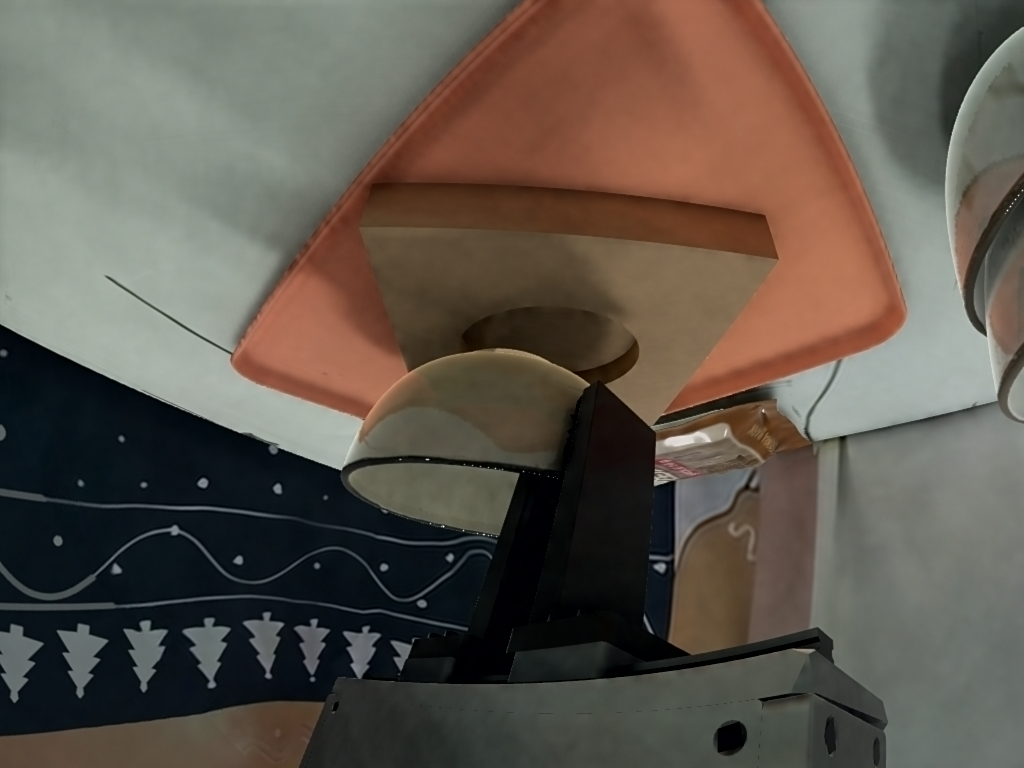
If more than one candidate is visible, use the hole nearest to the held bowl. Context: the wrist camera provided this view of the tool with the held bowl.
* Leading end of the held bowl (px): (508, 376)
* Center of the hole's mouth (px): (548, 356)
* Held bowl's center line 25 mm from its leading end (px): (501, 431)
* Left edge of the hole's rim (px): (457, 352)
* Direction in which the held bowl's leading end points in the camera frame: [0.11, -0.89, 0.45]
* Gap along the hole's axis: 0.0074 m
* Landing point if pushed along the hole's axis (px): (509, 360)
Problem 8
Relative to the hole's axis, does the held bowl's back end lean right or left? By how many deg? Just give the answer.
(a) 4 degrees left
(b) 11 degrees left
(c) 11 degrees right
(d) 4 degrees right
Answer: a
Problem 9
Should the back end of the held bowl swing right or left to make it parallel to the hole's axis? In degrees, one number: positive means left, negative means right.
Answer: -4
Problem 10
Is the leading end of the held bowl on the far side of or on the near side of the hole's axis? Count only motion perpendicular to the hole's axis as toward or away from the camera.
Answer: Far side
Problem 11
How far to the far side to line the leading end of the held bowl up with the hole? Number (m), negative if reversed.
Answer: -0.0055
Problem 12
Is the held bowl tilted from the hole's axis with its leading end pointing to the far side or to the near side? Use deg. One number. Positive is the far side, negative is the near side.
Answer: 3
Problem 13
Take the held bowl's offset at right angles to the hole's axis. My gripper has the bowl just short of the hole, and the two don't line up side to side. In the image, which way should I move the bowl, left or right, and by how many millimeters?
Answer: Right, 16.2 mm
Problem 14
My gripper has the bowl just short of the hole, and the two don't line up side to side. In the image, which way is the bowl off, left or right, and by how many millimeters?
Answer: Left, 16.2 mm
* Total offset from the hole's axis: 0.0171 m
